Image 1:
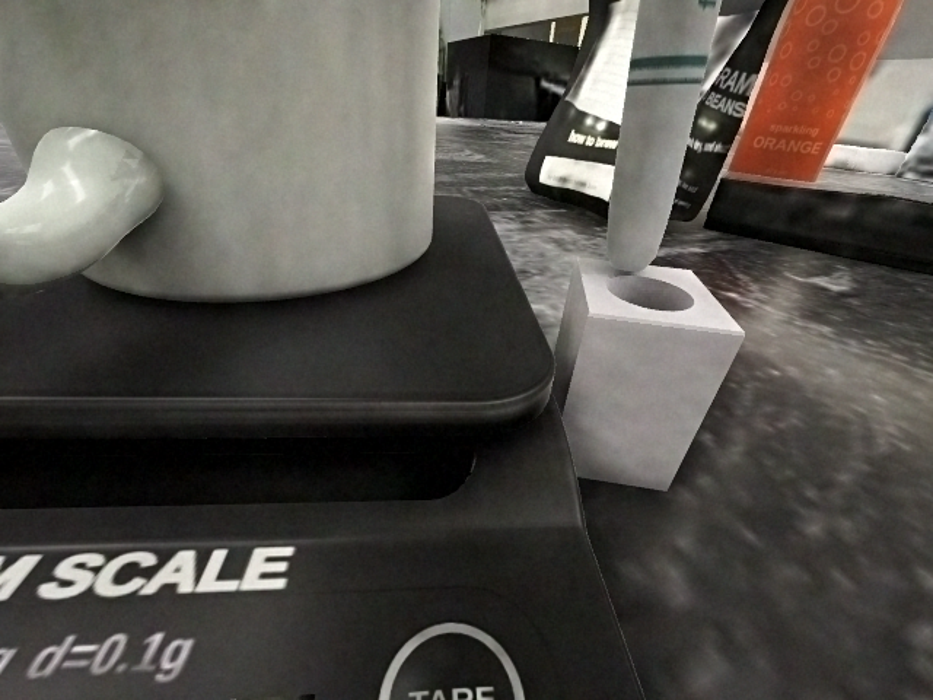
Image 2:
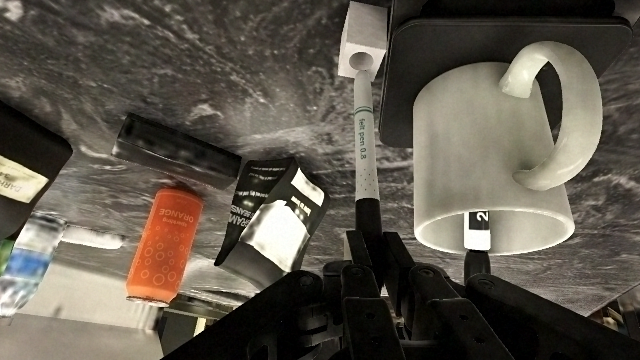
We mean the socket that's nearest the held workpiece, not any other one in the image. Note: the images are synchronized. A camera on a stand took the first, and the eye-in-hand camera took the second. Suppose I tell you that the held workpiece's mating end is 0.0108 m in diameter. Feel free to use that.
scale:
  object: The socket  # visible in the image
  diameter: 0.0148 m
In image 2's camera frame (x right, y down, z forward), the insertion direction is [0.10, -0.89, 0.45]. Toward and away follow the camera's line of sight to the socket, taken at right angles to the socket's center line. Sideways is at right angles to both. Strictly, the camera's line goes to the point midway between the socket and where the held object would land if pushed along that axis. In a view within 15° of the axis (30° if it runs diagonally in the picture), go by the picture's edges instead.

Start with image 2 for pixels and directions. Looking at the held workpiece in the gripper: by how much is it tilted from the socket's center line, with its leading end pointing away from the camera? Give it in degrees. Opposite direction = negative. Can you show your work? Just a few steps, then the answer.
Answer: If it were straight, the held workpiece would be seen about 46° from end-on
It's seen about 47° from end-on
Its back end leans 47 - 46 = 1° farther from the camera, so its leading end points closer to the camera
Final answer: -1

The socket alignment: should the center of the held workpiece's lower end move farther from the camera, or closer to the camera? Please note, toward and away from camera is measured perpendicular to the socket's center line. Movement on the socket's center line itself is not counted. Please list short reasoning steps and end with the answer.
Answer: Image 2: leading end at (361, 73), socket at (361, 61)
Image 1: leading end at (627, 268), socket at (649, 292)
Let g be the gap along the axis, d the offset away from image 2's camera, and s the offset to the right in image 2
s ≈ 0.9 mm
In image 2 it looks 6.7 mm out along the axis: 0.69 g + 0.72 d = 6.7
In image 1 it looks 3.3 mm out along the axis: 0.94 g + 0.3 d - 0.18 s = 3.3
Solving: g = 1.0 mm, d = 8.3 mm
Final answer: closer

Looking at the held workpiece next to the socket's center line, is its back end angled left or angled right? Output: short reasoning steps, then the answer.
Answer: Leading end at (361, 73)
50 mm back along its center line: (365, 141)
If it were straight, that would be at (357, 140)
The difference has a component of 7.9 px right
At about 1.81 px/mm, that's 7.9 / 1.81 = 4.4 mm
Its back end leans asin(4.4 / 50) = 5° that way, so its leading end points left
Final answer: right

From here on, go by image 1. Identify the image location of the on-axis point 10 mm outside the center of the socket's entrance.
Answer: (667, 236)

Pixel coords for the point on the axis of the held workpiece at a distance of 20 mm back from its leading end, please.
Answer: (649, 154)

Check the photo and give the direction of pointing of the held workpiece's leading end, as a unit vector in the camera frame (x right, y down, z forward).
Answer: [0.02, 0.85, 0.52]

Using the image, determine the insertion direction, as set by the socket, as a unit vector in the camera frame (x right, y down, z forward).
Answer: [-0.07, 0.84, 0.54]

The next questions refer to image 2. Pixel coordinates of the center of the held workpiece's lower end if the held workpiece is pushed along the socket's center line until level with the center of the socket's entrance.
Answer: (362, 71)

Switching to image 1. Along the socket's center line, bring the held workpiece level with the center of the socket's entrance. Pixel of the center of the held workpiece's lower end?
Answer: (626, 273)

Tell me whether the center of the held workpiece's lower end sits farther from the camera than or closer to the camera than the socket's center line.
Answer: farther

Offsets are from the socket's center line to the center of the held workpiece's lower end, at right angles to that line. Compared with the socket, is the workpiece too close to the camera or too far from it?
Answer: Too far
